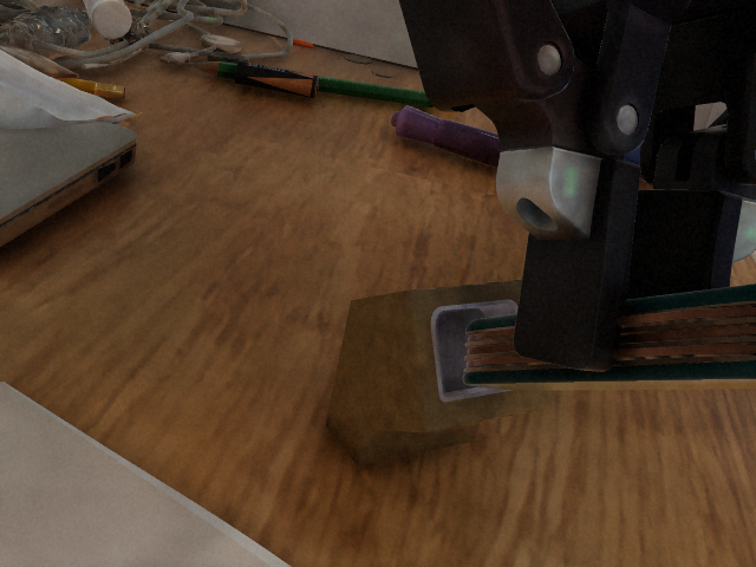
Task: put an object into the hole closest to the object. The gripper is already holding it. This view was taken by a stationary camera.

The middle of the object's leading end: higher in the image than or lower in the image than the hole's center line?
Lower
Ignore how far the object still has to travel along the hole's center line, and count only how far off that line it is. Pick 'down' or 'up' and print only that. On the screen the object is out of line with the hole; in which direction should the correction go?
up
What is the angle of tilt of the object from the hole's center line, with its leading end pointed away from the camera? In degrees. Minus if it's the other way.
1.5
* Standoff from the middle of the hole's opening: 0.7 mm
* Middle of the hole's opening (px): (481, 348)
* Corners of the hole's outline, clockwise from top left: (433, 311), (515, 302), (526, 383), (443, 398)
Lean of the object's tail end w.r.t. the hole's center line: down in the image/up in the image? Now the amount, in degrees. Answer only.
Up, 0.1°
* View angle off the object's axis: 37.0°
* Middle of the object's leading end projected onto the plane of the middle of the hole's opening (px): (479, 356)
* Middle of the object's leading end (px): (481, 356)
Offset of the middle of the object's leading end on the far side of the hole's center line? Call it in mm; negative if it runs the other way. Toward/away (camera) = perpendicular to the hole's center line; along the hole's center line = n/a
-0.6
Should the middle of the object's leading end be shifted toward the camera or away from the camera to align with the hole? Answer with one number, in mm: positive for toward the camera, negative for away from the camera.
-0.6
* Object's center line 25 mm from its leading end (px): (552, 352)
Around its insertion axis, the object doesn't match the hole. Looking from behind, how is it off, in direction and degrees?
Clockwise by 12.3°
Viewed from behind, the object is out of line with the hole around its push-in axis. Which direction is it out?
Clockwise
